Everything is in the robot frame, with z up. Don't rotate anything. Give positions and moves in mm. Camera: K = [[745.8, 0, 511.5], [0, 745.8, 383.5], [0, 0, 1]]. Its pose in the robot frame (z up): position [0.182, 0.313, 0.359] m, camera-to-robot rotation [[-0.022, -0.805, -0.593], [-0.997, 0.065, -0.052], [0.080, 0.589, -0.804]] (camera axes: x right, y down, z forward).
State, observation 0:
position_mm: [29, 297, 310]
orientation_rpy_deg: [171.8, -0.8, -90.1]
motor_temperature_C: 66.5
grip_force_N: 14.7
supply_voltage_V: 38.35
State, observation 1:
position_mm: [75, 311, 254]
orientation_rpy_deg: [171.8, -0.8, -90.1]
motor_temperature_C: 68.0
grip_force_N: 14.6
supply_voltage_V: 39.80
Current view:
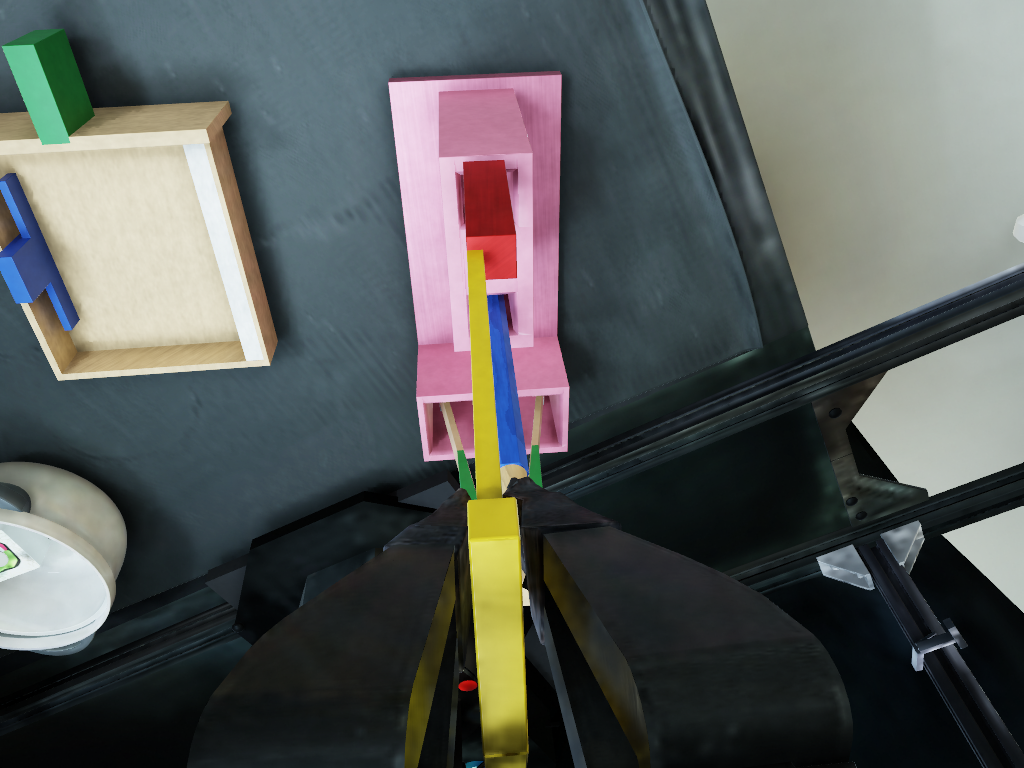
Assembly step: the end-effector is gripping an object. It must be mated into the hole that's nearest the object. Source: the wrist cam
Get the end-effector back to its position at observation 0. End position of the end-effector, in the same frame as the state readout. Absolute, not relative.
[29, 297, 310]

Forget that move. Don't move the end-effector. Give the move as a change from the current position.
[0, 0, 0]

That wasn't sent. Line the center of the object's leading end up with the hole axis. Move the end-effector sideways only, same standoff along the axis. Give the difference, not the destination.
[-8, -1, 0]
